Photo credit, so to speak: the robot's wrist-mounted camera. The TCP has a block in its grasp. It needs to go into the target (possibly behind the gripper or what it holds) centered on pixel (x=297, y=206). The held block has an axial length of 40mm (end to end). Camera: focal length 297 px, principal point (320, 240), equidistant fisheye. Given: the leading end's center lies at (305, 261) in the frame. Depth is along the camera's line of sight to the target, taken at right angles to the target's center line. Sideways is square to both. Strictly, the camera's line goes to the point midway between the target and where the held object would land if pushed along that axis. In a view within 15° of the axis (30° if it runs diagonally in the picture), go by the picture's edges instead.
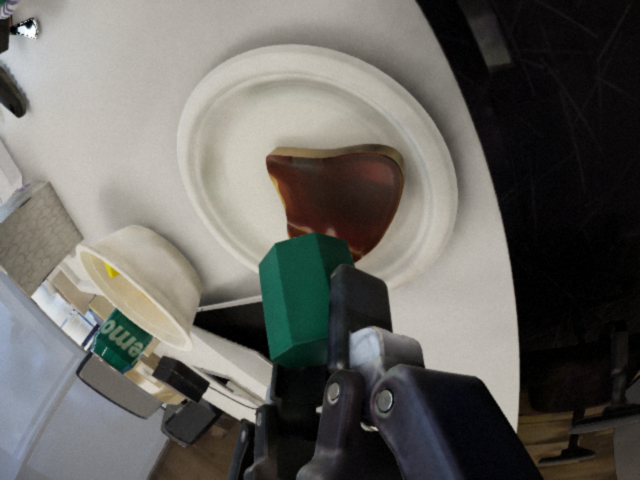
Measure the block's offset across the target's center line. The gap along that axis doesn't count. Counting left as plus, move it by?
15.8 mm
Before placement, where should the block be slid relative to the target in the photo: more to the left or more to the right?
It should be slid more to the left.
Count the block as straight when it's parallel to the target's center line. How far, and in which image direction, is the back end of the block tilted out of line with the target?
32° to the right
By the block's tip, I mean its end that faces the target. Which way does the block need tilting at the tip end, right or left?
Right
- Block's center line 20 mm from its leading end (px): (315, 303)
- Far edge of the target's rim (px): (265, 270)
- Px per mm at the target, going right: 2.0
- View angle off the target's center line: 44 degrees
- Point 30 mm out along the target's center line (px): (271, 246)
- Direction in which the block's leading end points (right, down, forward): [-0.21, -0.79, 0.58]
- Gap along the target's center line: 30.0 mm
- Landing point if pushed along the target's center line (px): (327, 218)
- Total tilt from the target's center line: 32 degrees
